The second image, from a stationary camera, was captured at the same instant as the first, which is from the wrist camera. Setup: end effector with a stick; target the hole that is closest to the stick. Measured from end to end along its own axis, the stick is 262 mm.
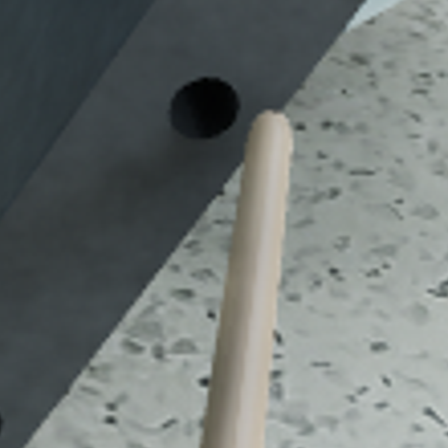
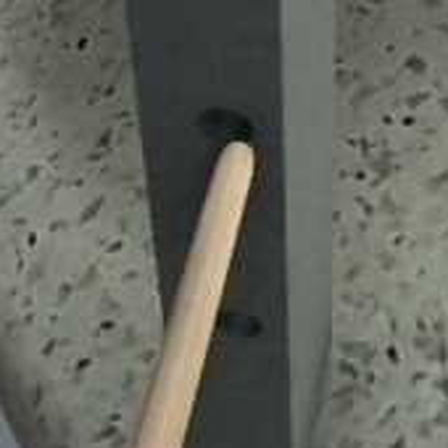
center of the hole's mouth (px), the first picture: (204, 109)
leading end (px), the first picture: (272, 117)
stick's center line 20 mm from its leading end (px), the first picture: (246, 324)
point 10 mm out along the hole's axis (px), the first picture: (227, 180)
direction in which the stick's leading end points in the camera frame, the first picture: [0.05, -0.84, 0.55]
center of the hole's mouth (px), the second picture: (225, 126)
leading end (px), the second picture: (241, 143)
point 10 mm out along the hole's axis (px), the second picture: (202, 207)
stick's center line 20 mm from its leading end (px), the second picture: (184, 344)
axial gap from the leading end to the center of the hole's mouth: 5 mm
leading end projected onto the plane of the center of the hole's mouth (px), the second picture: (251, 106)
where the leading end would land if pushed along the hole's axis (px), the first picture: (260, 85)
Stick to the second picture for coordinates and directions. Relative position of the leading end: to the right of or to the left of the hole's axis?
right
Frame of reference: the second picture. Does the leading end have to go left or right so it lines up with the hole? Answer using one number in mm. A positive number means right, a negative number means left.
-2
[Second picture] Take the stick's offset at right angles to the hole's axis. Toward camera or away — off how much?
5 mm toward the camera.
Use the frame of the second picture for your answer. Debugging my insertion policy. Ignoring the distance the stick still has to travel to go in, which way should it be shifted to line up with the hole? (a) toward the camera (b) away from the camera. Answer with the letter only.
b
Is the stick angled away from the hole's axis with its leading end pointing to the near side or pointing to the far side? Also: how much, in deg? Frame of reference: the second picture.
near side, 23.8°
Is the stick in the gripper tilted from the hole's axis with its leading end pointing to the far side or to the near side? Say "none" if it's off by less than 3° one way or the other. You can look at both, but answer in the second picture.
near side
